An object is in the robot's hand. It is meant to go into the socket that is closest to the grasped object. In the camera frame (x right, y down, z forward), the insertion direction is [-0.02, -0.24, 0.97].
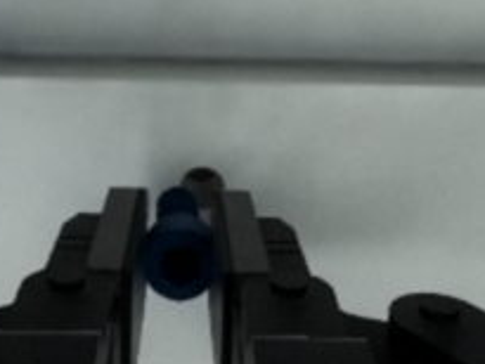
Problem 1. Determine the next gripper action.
Swing the object's tail end 5° further from the camera, pivoting on its leading end. Shift the object 5.2 mm to the right and 2.3 mm nearer to the camera. Then push it straight in.
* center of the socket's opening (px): (202, 188)
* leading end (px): (177, 205)
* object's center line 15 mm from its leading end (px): (178, 234)
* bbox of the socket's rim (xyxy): [179, 167, 224, 209]
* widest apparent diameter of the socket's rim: 45 px
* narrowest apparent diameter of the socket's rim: 41 px
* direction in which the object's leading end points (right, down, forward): [-0.04, -0.15, 0.99]
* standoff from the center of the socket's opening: 2.3 mm
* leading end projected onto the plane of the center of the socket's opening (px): (176, 200)
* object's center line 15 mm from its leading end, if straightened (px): (177, 241)
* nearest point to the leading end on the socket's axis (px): (202, 193)
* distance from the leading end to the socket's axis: 5.7 mm
